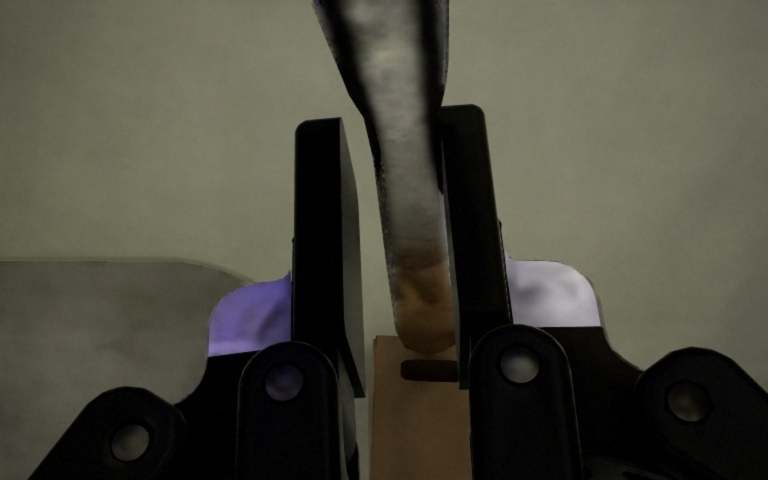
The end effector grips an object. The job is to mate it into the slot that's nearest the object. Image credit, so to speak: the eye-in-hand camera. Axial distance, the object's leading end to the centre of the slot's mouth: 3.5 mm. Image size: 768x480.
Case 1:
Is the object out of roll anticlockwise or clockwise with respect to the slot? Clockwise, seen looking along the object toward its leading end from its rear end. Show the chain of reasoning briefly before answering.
Across its leading end, its midline runs from [416, 349] to [447, 346]
Matched to the slot, that would run from [416, 348] to [447, 348]
So it's rolled about 5° anticlockwise
=> anticlockwise

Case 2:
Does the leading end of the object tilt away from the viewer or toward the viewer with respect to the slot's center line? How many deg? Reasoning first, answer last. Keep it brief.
Leading end at [431, 348]
50 mm back along its center line: [421, 272]
If it were straight, that would be at [445, 224]
The difference has a component of 45.8 px toward the viewer
At about 3.85 px/mm, that's 45.8 / 3.85 = 11.9 mm
Its rear end leans asin(11.9 / 50) = 14° that way, so its leading end points away from the viewer
=> away, 14°

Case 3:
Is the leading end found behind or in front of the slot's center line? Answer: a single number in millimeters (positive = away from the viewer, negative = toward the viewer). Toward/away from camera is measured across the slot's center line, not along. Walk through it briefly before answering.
Leading end at [431, 348], slot at [434, 370]
Gap along the axis ≈ 3.5 mm
Pushed straight in, it lands at [431, 355]
Its miss has a component of 14.9 px away from the viewer
Scale that way ≈ 3.42 px/mm
Offset = 14.9 / 3.42 = 4.4 mm
=> 4.4

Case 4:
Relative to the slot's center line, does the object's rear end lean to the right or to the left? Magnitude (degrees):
left, 4°

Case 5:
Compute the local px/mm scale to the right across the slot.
4.0

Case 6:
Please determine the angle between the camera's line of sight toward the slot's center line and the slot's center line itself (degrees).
30°

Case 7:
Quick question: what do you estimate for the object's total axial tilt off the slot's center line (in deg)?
14°
